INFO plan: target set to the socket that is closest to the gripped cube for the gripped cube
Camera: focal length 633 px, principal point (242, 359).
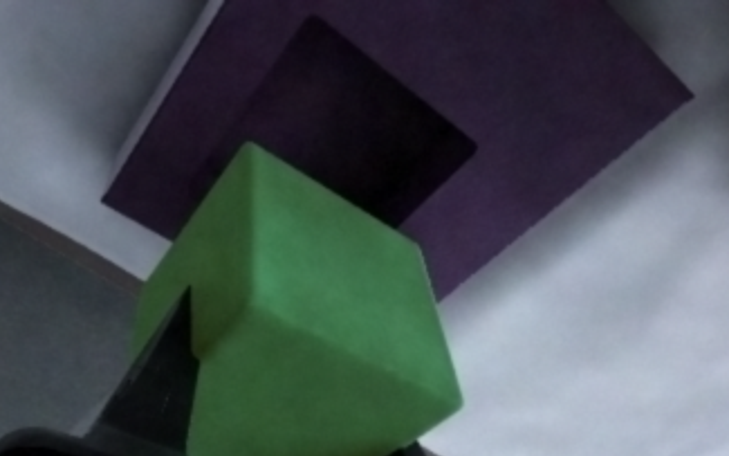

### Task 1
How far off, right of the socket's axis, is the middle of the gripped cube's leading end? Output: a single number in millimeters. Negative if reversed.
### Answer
-17.1

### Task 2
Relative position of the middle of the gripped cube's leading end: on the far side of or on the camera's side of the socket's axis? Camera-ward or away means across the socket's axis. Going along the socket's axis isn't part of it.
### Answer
Far side

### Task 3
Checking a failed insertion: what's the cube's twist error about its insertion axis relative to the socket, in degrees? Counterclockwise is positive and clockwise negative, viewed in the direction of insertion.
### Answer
2°
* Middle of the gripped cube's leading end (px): (275, 266)
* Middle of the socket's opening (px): (326, 170)
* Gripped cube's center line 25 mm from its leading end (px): (277, 325)
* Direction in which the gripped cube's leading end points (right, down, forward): [0.01, -0.74, 0.67]
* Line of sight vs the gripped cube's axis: 39°
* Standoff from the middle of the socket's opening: 16.4 mm
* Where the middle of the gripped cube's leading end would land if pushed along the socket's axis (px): (274, 233)
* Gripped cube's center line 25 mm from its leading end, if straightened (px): (277, 324)
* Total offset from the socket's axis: 26.1 mm
